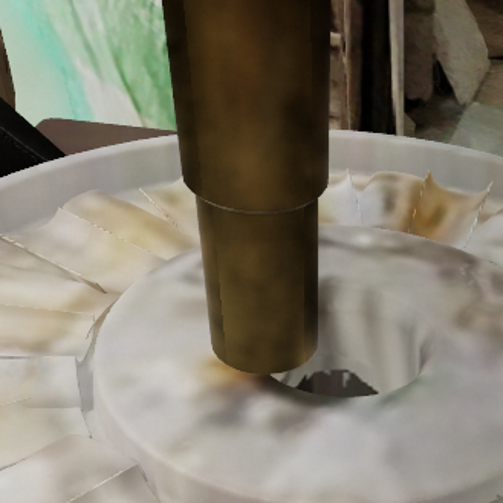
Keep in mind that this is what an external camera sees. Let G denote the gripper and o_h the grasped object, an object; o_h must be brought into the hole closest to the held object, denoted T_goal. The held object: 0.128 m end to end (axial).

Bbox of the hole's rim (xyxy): [249, 286, 435, 394]
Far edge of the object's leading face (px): (266, 314)
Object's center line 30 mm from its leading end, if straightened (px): (249, 100)
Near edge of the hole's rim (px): (348, 394)
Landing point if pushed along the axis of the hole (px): (266, 364)
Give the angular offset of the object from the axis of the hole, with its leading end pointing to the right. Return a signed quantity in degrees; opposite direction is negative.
-1
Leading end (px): (265, 343)
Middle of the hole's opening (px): (344, 336)
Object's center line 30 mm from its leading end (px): (252, 100)
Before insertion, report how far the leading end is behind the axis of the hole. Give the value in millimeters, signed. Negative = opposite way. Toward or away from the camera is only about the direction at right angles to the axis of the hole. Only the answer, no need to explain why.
-6.4
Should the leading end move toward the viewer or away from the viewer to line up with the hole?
Away
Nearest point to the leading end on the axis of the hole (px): (344, 316)
